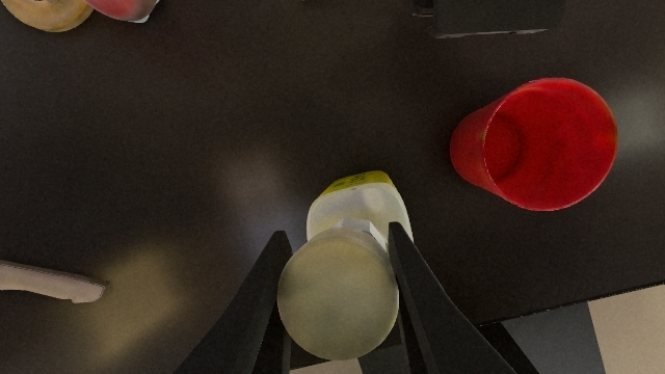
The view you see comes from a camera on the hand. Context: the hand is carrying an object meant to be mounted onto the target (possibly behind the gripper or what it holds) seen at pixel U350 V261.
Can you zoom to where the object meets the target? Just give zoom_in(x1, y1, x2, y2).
zoom_in(220, 180, 410, 370)
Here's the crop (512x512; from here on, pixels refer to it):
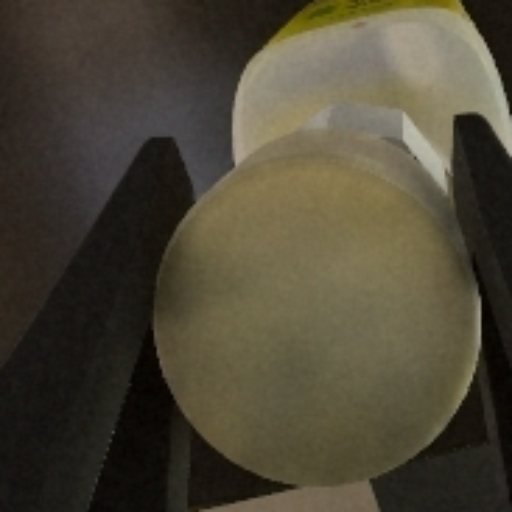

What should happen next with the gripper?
Tilt the object's rear end 8° away from the camera, pivoting on its leading end. Shift the object 1.9 mm right. Then push it straight on.

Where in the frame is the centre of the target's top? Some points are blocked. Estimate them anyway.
[350, 221]

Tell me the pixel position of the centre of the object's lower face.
[328, 263]

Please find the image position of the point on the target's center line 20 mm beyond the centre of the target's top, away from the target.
[341, 284]

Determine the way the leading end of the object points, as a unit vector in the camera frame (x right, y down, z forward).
[0.11, 0.01, 0.99]

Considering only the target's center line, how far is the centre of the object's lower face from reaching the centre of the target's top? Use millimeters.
15.7 mm
